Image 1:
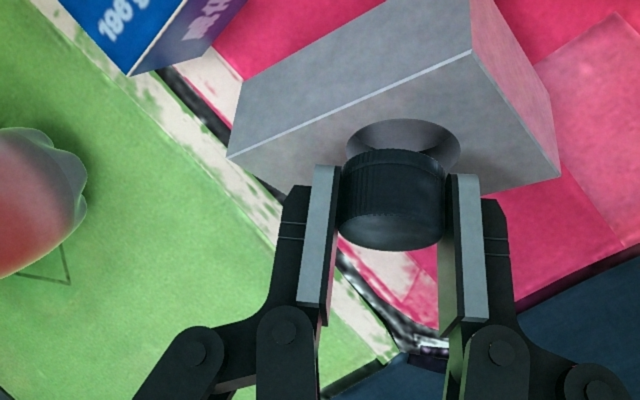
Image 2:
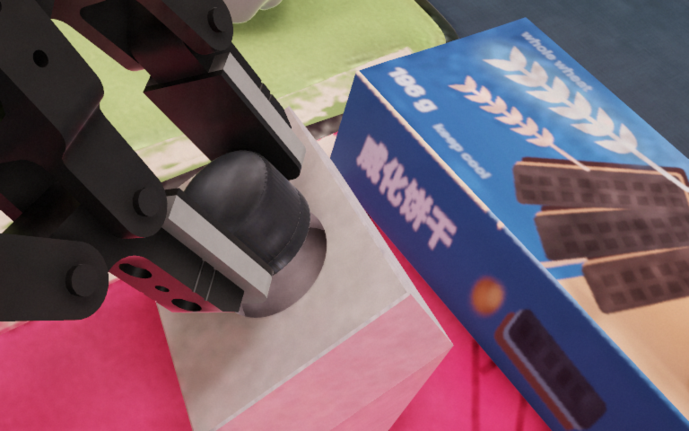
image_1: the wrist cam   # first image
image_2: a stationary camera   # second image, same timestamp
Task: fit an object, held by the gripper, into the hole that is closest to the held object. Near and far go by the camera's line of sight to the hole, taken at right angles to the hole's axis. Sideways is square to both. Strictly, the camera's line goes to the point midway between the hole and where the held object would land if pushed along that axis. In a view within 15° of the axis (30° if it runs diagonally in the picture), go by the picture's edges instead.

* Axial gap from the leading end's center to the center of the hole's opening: 8 mm
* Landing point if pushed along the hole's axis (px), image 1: (393, 149)
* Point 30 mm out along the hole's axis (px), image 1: (399, 251)
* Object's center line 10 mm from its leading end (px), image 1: (391, 207)
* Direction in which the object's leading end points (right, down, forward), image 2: [0.48, 0.51, 0.71]
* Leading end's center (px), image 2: (263, 235)
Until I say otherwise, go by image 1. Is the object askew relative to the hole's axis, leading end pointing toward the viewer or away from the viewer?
Toward
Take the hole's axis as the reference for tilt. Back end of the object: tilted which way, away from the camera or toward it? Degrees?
Away from the camera, 3°
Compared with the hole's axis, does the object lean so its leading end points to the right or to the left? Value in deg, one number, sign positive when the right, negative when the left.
0
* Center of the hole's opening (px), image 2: (270, 260)
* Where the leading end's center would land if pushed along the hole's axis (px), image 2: (279, 250)
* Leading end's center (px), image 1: (392, 173)
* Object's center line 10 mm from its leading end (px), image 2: (239, 214)
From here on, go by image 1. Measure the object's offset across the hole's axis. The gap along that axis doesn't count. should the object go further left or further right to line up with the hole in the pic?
further right
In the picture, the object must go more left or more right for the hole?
More right
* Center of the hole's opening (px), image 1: (402, 153)
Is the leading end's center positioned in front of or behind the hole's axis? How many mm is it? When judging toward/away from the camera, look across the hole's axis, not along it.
In front, 2 mm
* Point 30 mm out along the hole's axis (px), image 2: (202, 197)
